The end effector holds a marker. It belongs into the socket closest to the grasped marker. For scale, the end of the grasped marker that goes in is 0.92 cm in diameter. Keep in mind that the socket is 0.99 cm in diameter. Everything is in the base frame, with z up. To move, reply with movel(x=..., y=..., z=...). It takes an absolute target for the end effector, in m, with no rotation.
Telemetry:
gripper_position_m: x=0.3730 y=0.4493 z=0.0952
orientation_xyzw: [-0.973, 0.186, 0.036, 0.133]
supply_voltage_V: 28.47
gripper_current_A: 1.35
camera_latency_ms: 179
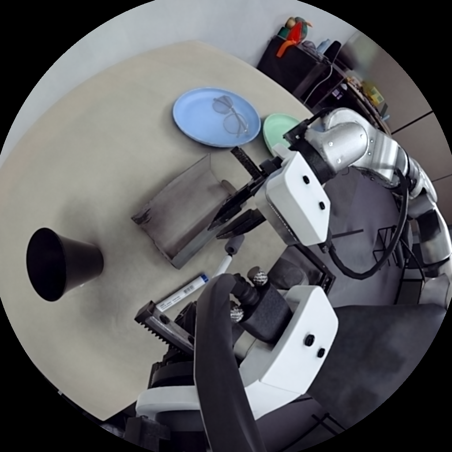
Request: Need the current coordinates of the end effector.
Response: x=0.3730 y=0.4493 z=0.0952
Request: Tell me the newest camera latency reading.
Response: 179 ms
